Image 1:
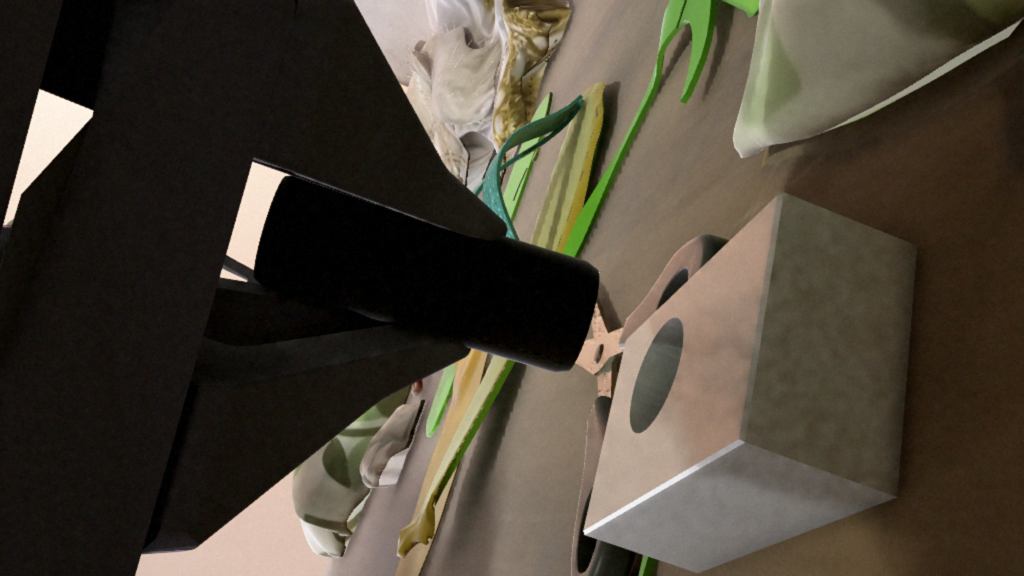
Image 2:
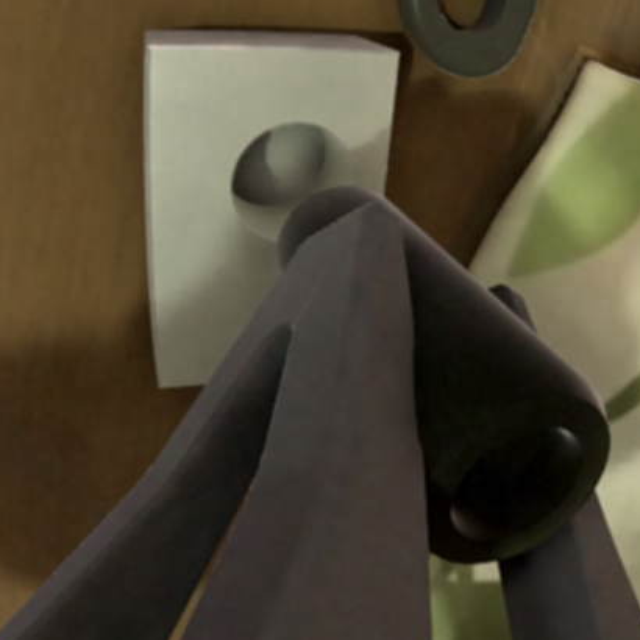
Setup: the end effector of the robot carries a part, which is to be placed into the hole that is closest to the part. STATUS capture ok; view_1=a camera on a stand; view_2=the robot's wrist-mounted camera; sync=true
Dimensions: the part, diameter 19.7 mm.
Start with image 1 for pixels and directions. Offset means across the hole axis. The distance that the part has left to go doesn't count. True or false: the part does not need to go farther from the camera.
False
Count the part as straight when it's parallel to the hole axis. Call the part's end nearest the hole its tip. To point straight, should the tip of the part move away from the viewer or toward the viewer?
away
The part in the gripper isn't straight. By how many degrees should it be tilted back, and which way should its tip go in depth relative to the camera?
2.0°, tip away from the camera
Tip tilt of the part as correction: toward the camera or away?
As correction, the tip should be tilted 2.0° away from the camera.
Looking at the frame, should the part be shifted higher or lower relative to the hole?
Lower
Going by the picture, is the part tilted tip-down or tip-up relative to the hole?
tip-up
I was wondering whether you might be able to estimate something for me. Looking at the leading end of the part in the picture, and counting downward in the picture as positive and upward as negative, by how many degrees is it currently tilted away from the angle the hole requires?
-3.7°
